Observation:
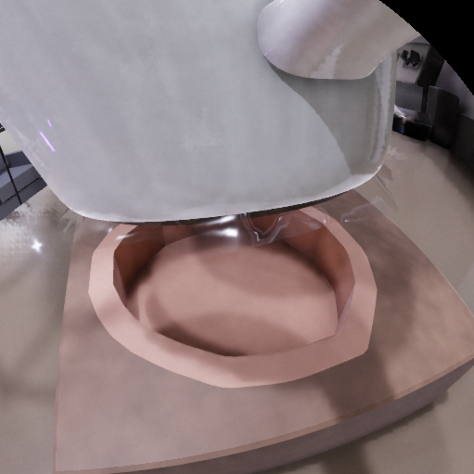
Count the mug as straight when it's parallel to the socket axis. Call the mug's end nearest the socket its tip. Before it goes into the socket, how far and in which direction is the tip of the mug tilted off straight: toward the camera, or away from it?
1.9° toward the camera
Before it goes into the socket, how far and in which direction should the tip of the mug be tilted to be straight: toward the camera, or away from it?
1.9° away from the camera
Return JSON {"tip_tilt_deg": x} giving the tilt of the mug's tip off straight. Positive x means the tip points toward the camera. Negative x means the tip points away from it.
{"tip_tilt_deg": 1.9}
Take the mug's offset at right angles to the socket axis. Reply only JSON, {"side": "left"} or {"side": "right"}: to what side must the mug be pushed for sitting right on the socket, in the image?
{"side": "right"}
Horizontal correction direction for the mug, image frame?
right
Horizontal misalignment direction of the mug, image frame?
left
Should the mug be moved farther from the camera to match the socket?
Yes
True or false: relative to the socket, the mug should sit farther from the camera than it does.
True
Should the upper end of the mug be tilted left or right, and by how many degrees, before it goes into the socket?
Right, 7.7 degrees
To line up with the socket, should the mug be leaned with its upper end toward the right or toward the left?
Its upper end should be leaned toward the right.
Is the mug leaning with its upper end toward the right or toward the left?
Its upper end is leaning toward the left.
